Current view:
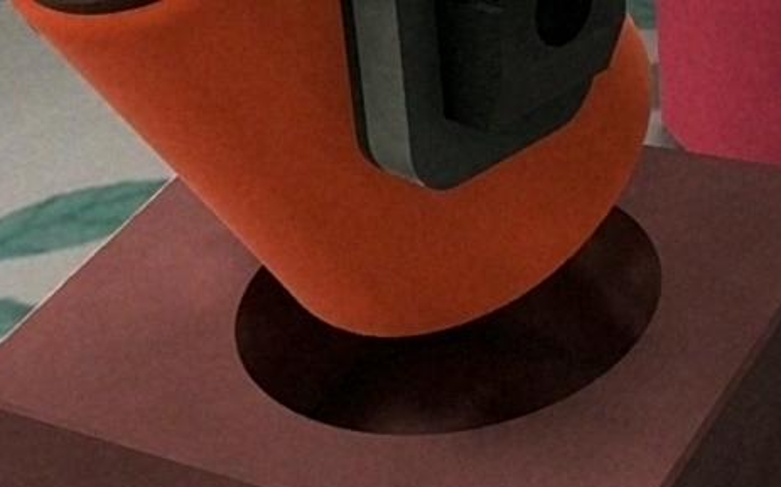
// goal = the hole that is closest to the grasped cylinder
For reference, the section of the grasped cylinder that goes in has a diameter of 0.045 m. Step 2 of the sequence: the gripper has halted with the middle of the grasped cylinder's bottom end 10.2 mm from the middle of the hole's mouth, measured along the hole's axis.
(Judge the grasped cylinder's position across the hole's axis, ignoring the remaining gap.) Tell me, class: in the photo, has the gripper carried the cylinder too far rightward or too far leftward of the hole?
It has carried it too far rightward.
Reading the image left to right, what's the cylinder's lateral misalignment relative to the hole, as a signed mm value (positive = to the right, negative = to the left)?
+3 mm
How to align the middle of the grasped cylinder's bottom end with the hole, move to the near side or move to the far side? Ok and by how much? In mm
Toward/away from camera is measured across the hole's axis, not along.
10 mm to the near side
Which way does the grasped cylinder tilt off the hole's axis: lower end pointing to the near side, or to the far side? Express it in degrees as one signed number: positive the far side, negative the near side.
16
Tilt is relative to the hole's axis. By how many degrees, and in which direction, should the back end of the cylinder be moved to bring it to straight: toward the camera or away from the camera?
16°, away from the camera
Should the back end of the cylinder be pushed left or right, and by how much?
Right, 21°
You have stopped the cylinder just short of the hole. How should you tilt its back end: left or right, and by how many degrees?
Right, 21°
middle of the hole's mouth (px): (443, 294)
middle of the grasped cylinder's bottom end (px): (456, 159)
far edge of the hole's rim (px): (429, 178)
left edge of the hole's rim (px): (231, 325)
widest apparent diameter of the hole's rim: 432 px
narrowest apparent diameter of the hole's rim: 252 px
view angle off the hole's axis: 54°
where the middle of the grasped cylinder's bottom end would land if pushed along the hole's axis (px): (466, 238)
